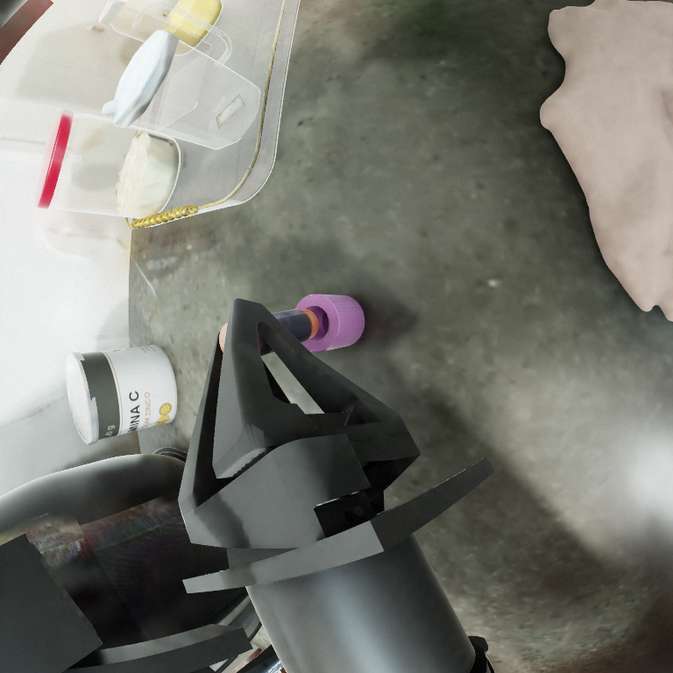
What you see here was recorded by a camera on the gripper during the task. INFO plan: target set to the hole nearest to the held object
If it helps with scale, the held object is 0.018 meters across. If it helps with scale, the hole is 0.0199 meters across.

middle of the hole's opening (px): (314, 323)
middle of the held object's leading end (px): (305, 324)
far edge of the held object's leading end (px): (293, 325)
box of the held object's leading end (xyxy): [293, 309, 318, 338]
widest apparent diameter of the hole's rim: 35 px
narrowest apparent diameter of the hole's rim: 28 px
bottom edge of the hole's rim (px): (315, 340)
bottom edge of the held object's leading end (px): (307, 338)
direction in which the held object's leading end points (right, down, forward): [0.44, -0.16, 0.88]
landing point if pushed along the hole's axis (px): (314, 323)
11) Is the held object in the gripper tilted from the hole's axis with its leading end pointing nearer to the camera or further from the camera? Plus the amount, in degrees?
further, 5.2°
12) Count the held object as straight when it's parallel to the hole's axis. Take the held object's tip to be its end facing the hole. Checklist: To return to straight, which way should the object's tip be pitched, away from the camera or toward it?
The tip should be pitched 5.2° toward the camera.
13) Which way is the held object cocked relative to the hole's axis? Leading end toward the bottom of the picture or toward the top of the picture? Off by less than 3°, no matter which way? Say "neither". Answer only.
up
